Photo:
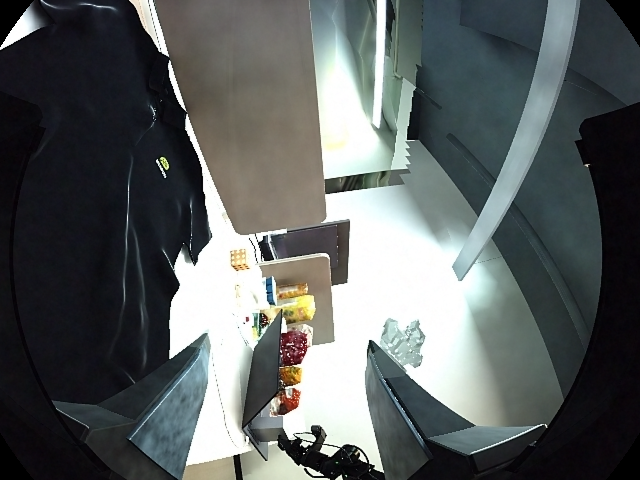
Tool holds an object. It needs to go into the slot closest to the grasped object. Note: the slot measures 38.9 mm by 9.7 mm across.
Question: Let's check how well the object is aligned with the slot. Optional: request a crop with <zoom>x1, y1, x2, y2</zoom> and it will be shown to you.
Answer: <zoom>220, 380, 320, 480</zoom>
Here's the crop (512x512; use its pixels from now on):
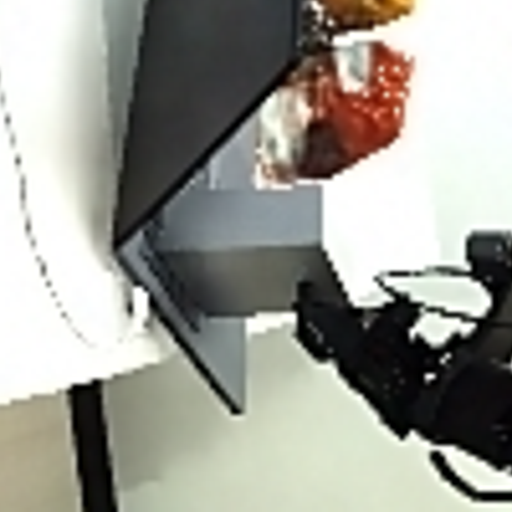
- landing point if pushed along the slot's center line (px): (316, 289)
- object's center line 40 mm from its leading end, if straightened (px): (316, 350)
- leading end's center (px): (316, 293)
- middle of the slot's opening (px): (304, 281)
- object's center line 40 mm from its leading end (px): (312, 350)

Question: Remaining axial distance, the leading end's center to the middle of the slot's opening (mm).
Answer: Can't tell exactly at this size: roughly 0 to 56 mm. A closer look would settle it.

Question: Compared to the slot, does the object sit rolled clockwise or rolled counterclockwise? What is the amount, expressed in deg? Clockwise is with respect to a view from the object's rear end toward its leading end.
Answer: Hard to tell from this view: somewhere between 11 deg clockwise and 25 deg counterclockwise. A closer look or another angle would help.

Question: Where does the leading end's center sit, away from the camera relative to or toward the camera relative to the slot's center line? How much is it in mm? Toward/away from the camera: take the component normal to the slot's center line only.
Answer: Hard to tell from this view: probably between 7.0 mm toward and 21.0 mm away. I'd look again from closer, or from another side.
